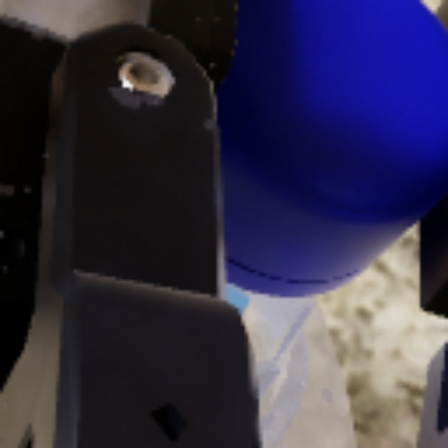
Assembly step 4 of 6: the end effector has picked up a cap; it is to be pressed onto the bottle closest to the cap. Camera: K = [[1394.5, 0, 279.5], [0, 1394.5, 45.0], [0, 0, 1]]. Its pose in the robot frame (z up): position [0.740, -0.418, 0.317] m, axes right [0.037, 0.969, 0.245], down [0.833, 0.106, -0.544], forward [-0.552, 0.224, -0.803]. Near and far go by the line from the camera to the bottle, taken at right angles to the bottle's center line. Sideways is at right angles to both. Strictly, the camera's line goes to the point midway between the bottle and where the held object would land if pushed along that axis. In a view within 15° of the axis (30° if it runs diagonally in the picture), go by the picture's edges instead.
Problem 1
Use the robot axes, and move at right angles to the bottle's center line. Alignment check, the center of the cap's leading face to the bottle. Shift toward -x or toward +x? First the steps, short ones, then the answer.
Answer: Move to the right ≈ 1.1 mm, along [0.43, 0.90, 0.00]
Move further from the camera ≈ -2.1 mm, along [-0.90, 0.43, 0.00]
x: 1.1 × 0.43 + -2.1 × -0.9 = 2.4 mm
Answer: +x
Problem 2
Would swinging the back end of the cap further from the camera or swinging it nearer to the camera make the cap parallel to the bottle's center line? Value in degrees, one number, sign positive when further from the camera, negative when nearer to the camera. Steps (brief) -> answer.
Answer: Leading end at [266, 166]
20 mm back along its center line: [348, 66]
If it were straight, that would be at [318, 62]
The difference has a component of 11.7 px further from the camera
At about 8.71 px/mm, that's 11.7 / 8.71 = 1.3 mm
Its back end leans asin(1.3 / 20) = 4° that way, so its leading end points nearer to the camera
Answer: -4
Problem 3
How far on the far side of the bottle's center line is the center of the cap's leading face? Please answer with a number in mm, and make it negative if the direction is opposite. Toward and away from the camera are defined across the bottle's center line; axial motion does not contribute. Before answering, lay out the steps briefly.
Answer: Leading end at [266, 166], bottle at [216, 288]
Gap along the axis ≈ 25.6 mm
Pushed straight on, it lands at [215, 269]
Its miss has a component of 16.6 px further from the camera
Scale that way ≈ 7.71 px/mm
Offset = 16.6 / 7.71 = 2.2 mm
Answer: +2.2
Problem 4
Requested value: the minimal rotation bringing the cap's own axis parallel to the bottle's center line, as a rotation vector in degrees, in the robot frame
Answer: [8, 0, 0]
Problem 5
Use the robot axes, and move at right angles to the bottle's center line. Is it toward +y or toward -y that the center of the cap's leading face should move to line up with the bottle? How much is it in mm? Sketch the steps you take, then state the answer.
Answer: Move to the right ≈ 1.1 mm, along [0.43, 0.90, 0.00]
Move further from the camera ≈ -2.1 mm, along [-0.90, 0.43, 0.00]
y: 1.1 × 0.9 + -2.1 × 0.43 = 0.1 mm
Answer: +y, 0.1 mm
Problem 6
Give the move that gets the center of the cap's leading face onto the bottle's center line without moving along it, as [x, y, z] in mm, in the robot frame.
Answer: [2.4, 0.1, 0.0]
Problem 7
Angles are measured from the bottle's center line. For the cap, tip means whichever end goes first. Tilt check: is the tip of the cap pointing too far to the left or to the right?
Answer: left
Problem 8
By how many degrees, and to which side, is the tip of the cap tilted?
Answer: 7° to the left
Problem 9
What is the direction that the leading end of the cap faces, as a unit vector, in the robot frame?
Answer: [0.01, -0.15, -0.99]
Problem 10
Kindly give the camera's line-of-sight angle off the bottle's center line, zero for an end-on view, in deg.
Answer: 27°
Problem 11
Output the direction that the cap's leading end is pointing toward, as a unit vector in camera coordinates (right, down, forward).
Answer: [-0.38, 0.53, 0.76]
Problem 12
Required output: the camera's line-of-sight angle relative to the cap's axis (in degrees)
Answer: 36°
